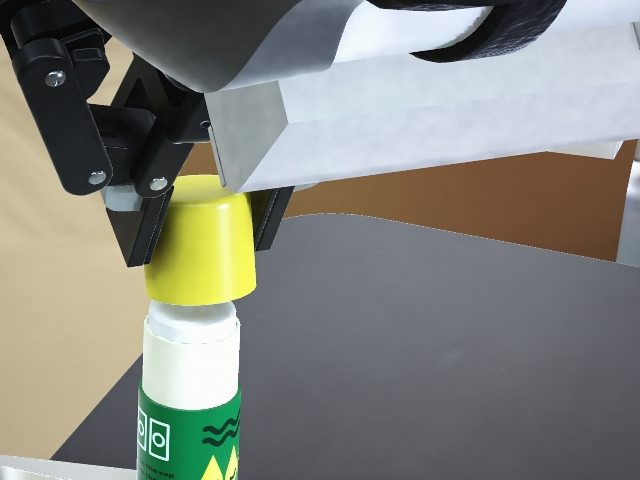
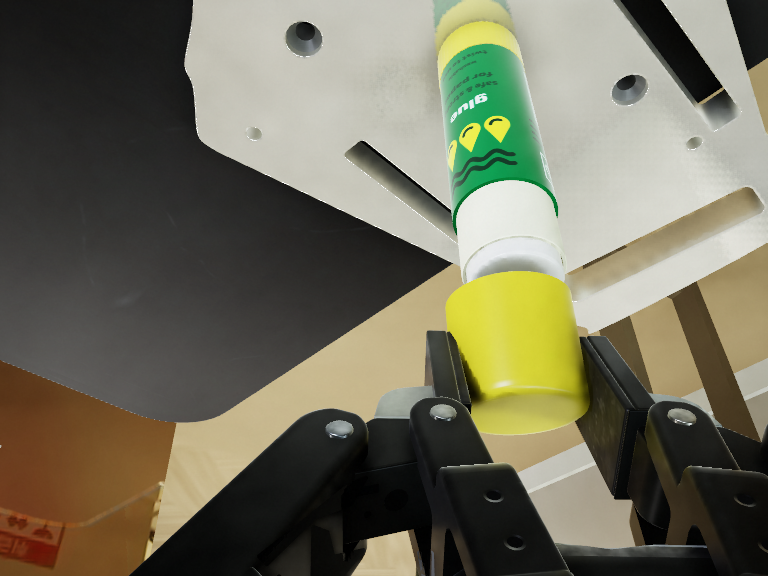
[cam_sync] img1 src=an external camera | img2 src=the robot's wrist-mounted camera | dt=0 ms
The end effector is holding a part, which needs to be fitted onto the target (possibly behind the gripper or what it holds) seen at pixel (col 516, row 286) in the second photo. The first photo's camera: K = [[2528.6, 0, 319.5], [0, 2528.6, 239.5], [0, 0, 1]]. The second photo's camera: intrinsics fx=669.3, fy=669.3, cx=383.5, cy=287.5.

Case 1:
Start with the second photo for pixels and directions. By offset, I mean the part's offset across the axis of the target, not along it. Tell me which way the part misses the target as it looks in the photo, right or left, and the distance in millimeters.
Left, 2.8 millimeters

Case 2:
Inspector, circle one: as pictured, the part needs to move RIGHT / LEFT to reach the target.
Right

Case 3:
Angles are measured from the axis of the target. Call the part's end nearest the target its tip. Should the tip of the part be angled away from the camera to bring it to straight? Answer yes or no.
yes

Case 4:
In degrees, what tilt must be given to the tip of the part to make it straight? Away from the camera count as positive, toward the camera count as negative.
+10°

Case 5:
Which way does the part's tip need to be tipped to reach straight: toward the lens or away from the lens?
Away from the lens, by 10°.
